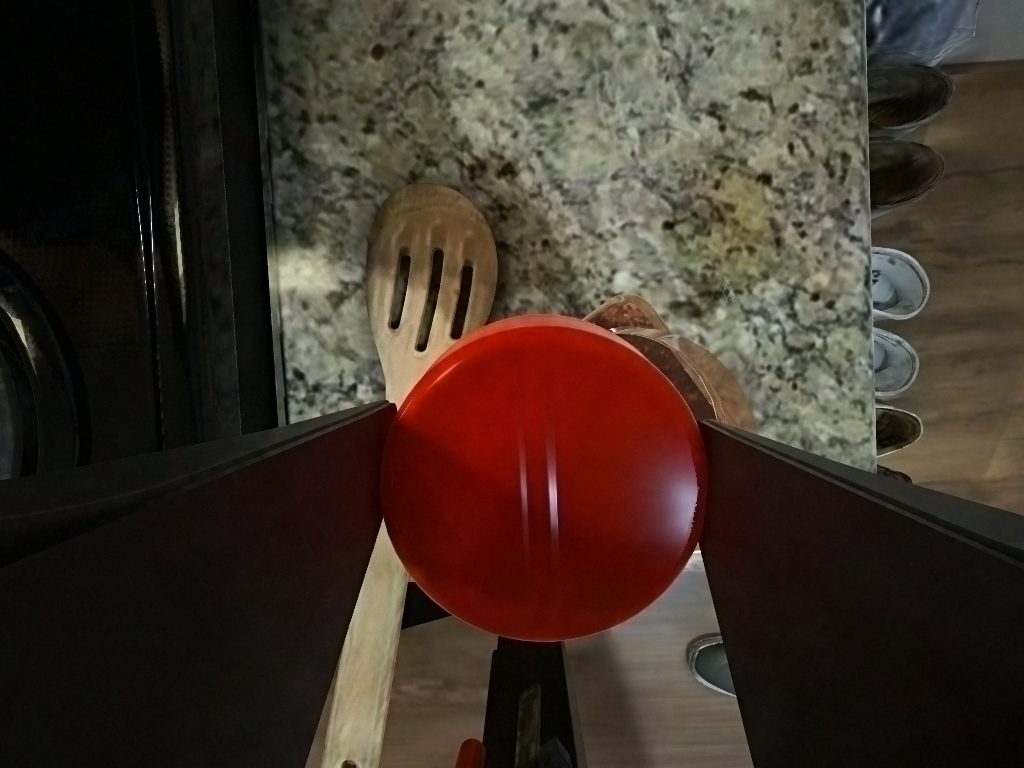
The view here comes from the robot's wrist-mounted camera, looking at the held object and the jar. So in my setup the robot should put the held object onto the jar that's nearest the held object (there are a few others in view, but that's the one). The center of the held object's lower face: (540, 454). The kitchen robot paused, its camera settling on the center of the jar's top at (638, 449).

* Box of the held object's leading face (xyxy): [401, 314, 680, 582]
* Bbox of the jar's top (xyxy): [517, 327, 760, 567]
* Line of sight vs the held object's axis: 18°

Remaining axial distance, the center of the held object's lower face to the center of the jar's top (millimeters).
Hard to tell when looking along the axis: probably 0 to 8 mm. A look from the side would settle it.
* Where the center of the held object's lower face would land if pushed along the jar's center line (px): (539, 451)

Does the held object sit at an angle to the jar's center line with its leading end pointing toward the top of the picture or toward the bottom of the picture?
Up

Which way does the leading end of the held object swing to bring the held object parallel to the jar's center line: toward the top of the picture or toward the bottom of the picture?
Down

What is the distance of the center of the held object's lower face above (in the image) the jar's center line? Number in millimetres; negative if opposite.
-0.5

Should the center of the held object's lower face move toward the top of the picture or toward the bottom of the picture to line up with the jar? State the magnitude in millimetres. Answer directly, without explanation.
Up, 0.5 mm
